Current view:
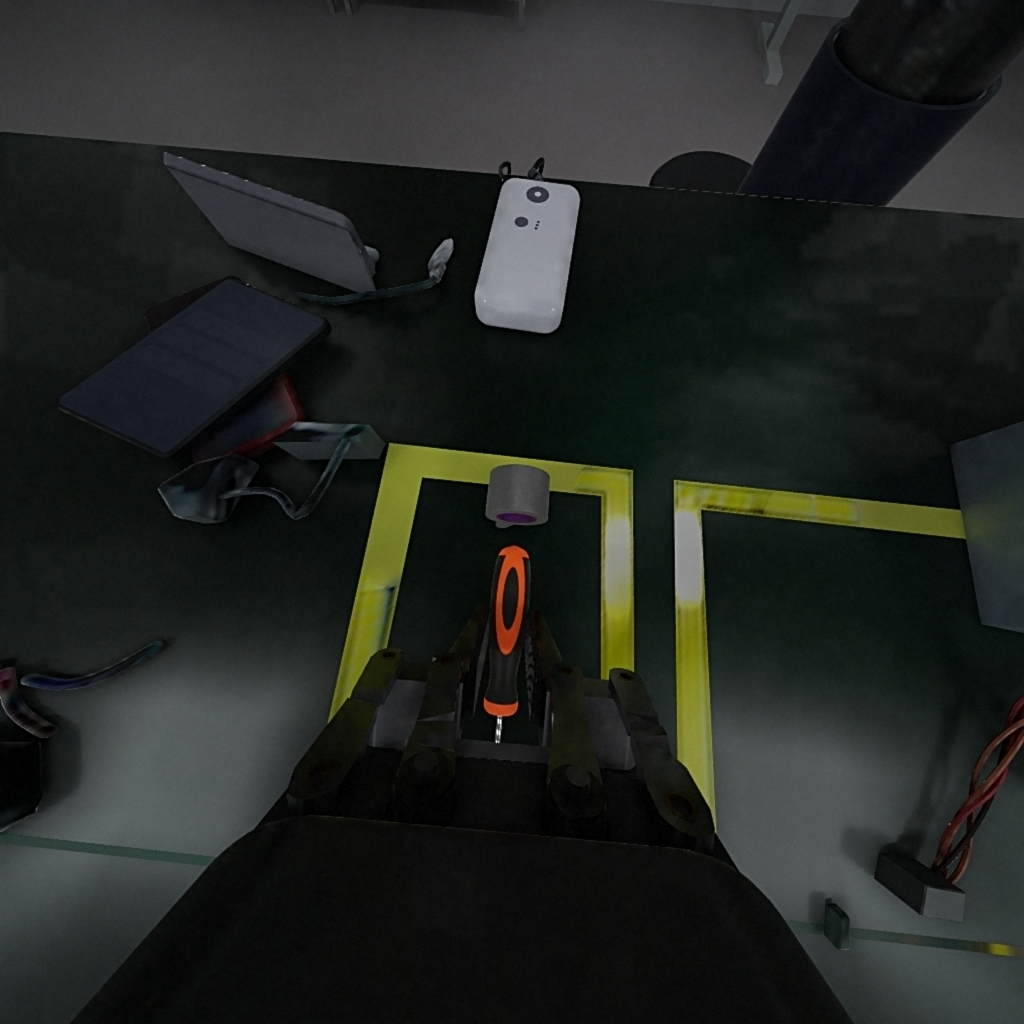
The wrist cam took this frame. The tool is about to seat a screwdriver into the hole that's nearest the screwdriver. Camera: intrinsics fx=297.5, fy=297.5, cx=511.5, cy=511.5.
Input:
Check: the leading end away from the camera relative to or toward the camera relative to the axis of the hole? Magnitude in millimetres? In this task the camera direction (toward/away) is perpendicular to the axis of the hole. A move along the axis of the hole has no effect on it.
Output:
Can't tell exactly from this view: somewhere between 6.0 mm toward and 6.0 mm away. I'd look again from closer, or from another side.

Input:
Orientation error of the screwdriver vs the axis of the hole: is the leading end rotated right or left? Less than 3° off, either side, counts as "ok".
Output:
ok

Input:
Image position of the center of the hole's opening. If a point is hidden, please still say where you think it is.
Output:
(516, 518)

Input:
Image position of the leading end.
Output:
(514, 545)

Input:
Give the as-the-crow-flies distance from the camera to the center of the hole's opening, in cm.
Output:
18.6 cm

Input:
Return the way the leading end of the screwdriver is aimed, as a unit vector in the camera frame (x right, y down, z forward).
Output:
[0.09, -0.96, 0.25]

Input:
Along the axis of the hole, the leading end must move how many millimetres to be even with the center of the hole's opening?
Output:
17.5 mm

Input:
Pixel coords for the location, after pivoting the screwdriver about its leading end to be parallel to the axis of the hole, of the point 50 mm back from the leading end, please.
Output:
(507, 633)

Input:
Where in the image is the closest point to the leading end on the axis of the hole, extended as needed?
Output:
(514, 546)

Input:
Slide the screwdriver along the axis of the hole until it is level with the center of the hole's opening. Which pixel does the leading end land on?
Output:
(517, 517)
